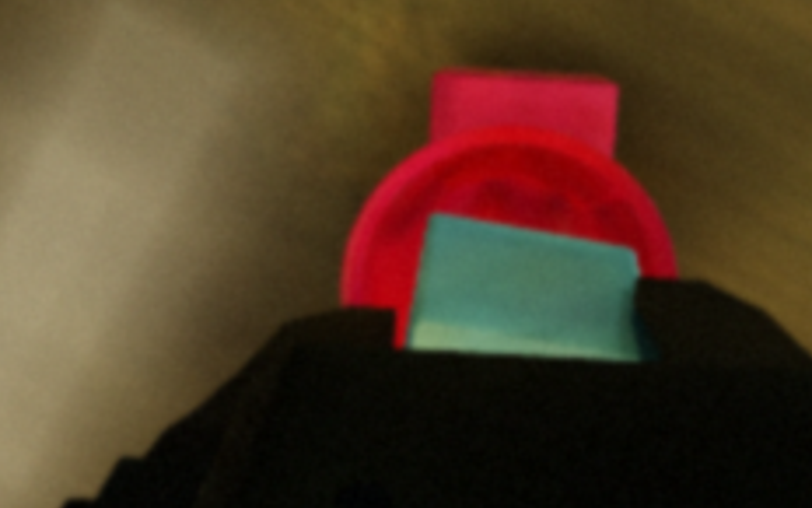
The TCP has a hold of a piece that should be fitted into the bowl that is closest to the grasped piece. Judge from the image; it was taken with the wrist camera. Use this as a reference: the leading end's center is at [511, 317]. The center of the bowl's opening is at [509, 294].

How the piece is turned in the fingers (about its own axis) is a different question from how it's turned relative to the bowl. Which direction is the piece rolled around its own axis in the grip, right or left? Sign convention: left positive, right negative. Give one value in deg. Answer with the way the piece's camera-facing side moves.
-8
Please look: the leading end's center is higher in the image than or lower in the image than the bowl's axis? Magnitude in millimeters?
4.3 mm higher
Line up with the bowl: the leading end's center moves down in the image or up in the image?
down
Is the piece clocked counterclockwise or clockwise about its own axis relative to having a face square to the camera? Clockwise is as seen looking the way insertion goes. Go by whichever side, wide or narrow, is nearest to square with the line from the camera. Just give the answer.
clockwise
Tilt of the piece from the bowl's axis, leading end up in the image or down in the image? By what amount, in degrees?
17° up
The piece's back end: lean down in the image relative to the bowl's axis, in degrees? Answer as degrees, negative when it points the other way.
17
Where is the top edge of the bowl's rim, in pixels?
[509, 142]
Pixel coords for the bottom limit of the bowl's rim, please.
[508, 438]
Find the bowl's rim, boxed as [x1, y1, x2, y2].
[357, 143, 660, 438]
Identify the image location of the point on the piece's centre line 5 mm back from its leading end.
[511, 341]
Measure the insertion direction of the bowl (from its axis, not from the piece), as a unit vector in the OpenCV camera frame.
[0.01, -0.19, 0.98]
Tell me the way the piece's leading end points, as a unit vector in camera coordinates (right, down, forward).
[0.02, -0.46, 0.89]
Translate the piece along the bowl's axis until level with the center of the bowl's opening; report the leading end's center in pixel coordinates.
[510, 264]
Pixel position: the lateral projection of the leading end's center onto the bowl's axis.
[510, 354]
